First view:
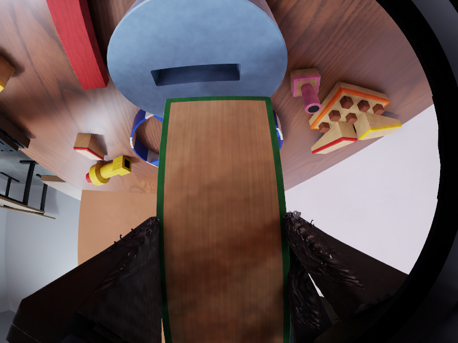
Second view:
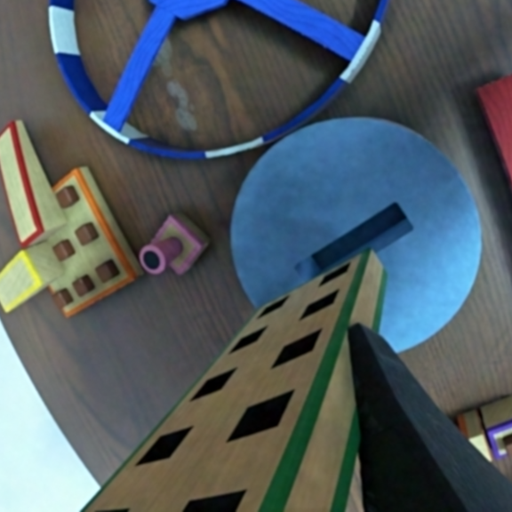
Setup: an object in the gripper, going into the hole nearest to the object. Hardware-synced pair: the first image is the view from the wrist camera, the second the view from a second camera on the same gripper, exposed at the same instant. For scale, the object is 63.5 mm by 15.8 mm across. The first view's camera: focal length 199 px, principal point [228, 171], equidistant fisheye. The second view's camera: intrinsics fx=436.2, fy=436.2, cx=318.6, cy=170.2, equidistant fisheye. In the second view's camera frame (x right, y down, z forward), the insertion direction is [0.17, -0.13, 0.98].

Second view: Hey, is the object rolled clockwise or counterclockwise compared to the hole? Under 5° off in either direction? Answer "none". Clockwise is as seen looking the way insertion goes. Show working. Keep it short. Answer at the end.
Across its leading end, its midline runs from [311, 278] to [329, 306]
Matched to the hole, that would run from [310, 279] to [330, 306]
So it's rolled about 2° clockwise
=> none
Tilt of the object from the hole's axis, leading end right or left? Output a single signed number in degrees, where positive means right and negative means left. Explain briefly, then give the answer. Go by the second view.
Leading end at [320, 293]
50 mm back along its center line: [293, 343]
If it were straight, that would be at [296, 347]
The difference has a component of 4.7 px left
At about 2.82 px/mm, that's 4.7 / 2.82 = 1.7 mm
Its rear end leans asin(1.7 / 50) = 2° that way, so its leading end points right
=> +2
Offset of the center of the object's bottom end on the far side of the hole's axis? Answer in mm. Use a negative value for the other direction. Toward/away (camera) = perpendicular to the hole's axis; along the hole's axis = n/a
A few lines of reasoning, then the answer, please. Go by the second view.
The second view: leading end at [320, 293], hole at [352, 248]
The first view: leading end at [218, 102], hole at [195, 74]
Let g be the gap along the axis, d the offset away from the second view's camera, and s the offset to the right in the second view
s ≈ -6.8 mm
In the second view it looks 24.1 mm out along the axis: 0.32 g + 0.95 d + 0.04 s = 24.1
In the first view it looks 17.0 mm out along the axis: 0.68 g - 0.53 d - 0.5 s = 17.0
Solving: g = 31.7 mm, d = 15.0 mm
=> +15.0
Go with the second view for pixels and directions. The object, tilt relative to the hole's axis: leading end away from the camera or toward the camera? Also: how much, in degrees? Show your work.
If it were straight, the object would be seen about 25° from end-on
It's seen about 24° from end-on
Its rear end leans 25 - 24 = 1° toward the camera, so its leading end points away from the camera
=> Away, 1°
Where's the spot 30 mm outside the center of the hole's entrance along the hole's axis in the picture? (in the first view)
[193, 105]
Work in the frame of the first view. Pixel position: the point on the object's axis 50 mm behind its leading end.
[220, 181]
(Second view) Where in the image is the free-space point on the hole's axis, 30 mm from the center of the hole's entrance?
[345, 268]
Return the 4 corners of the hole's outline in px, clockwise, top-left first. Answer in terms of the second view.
[292, 266], [396, 200], [414, 229], [311, 291]
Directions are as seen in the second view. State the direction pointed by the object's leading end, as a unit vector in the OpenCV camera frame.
[0.20, -0.10, 0.98]
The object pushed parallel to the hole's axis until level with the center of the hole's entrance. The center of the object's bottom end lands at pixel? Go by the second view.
[330, 269]
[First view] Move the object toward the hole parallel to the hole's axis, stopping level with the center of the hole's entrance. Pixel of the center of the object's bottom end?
[217, 69]
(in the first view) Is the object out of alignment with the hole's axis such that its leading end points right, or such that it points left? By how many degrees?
0°
